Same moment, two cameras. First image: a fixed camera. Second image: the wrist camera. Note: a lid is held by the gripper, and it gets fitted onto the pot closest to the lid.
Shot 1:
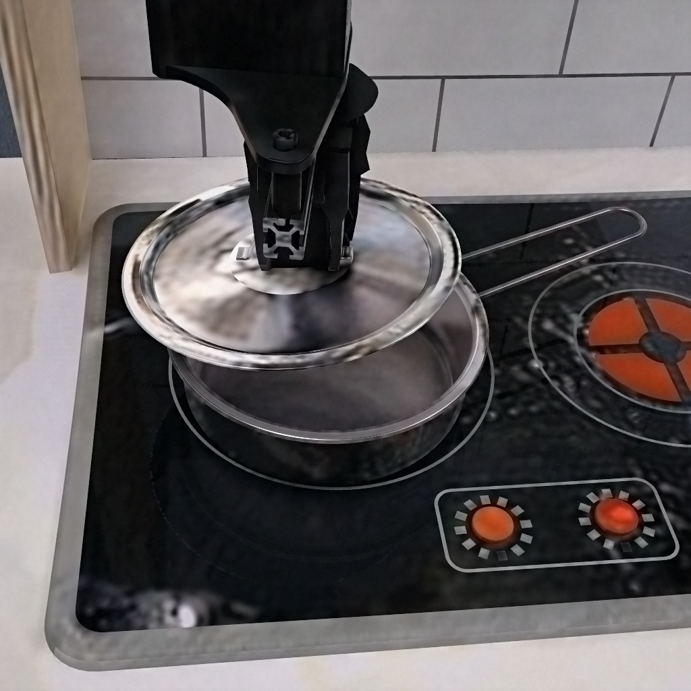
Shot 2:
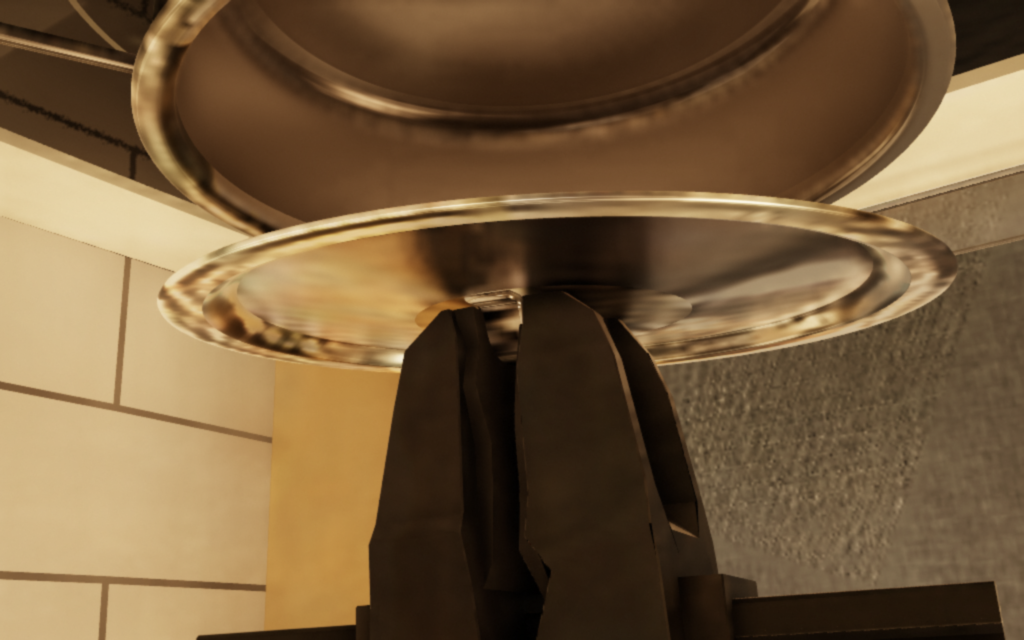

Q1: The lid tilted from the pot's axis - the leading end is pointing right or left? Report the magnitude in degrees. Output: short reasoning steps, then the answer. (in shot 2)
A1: Leading end at (552, 294)
10 mm back along its center line: (555, 367)
If it were straight, that would be at (557, 365)
The difference has a component of 1.8 px left
At about 7.6 px/mm, that's 1.8 / 7.6 = 0.2 mm
Its back end leans asin(0.2 / 10) = 1° that way, so its leading end points right
Answer: 1 deg right
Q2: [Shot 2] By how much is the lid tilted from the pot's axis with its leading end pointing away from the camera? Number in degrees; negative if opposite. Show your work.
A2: If it were straight, the lid would be seen about 71° from end-on
It's seen about 77° from end-on
Its back end leans 77 - 71 = 6° away from the camera, so its leading end points towards the camera
Answer: -6
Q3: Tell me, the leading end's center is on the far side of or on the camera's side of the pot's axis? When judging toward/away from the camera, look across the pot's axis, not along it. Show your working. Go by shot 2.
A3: Shot 2: leading end at (552, 294), pot at (542, 148)
Shot 1: leading end at (291, 265), pot at (327, 316)
Let g be the gap along the axis, d the offset away from shot 2's camera, and s the offset to the right in shot 2
s ≈ 0.1 mm
In shot 2 it looks 19.3 mm out along the axis: 0.89 g + 0.46 d = 19.3
In shot 1 it looks -11.3 mm across the axis (right is positive): -0.91 d - 0.41 s = -11.3
Solving: g = 15.3 mm, d = 12.4 mm
Answer: far side
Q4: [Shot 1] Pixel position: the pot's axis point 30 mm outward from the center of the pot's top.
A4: (330, 238)
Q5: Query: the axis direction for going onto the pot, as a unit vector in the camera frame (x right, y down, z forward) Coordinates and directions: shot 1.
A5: [-0.04, 0.72, 0.70]
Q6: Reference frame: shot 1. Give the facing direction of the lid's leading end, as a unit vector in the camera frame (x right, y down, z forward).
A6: [0.05, 0.76, 0.65]
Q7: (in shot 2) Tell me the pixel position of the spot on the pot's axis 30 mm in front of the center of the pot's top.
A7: (557, 376)
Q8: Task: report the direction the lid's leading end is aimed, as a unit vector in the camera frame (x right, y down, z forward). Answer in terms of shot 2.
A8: [-0.03, -0.98, 0.20]
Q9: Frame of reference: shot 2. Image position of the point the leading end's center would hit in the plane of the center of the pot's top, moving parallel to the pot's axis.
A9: (545, 190)
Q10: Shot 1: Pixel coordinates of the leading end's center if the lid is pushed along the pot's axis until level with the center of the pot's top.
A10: (291, 303)
